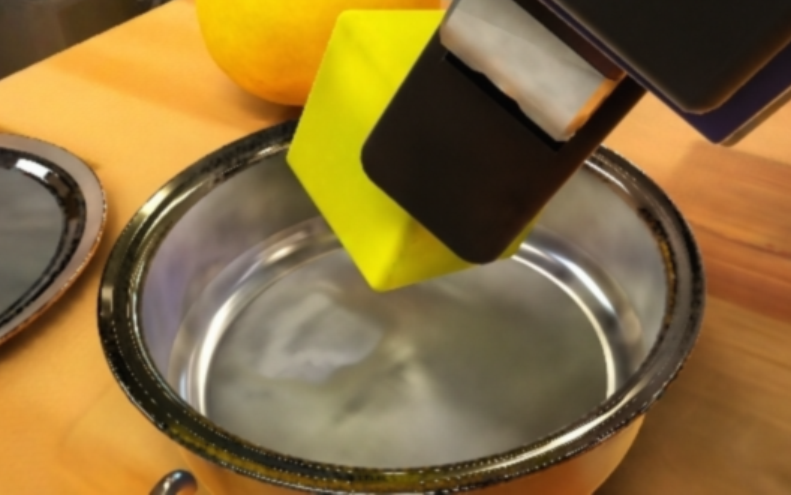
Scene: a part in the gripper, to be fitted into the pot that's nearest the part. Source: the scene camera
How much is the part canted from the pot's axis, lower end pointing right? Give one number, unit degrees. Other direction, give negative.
-23

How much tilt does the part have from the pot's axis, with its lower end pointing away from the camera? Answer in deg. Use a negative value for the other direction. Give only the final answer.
7

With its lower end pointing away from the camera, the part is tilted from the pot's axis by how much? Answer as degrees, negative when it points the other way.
7

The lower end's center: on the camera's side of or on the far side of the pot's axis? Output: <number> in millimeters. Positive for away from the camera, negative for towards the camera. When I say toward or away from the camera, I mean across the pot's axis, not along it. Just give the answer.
-4.0

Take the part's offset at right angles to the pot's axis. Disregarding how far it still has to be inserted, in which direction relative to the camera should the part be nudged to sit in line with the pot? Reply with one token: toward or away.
away

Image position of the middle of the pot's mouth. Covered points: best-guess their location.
[404, 244]

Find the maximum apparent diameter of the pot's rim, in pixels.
583 px

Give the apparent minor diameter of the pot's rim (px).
374 px

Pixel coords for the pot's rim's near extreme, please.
[417, 483]

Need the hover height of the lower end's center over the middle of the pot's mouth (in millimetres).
10.0 mm

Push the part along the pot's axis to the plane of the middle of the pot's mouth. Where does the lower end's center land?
[402, 259]

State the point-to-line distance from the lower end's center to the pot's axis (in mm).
4.0 mm
